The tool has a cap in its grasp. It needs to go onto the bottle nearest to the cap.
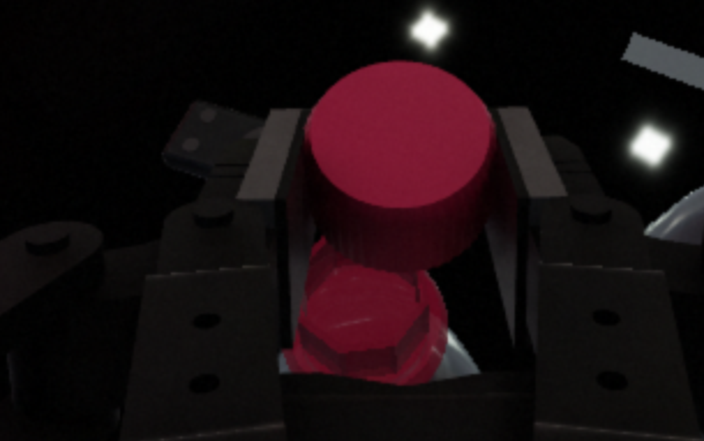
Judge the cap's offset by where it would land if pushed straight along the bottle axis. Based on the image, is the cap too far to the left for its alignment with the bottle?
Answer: No

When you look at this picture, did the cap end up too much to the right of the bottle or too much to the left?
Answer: right

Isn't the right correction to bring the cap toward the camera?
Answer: Yes

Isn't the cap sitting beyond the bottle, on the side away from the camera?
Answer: Yes

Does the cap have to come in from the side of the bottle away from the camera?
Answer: Yes
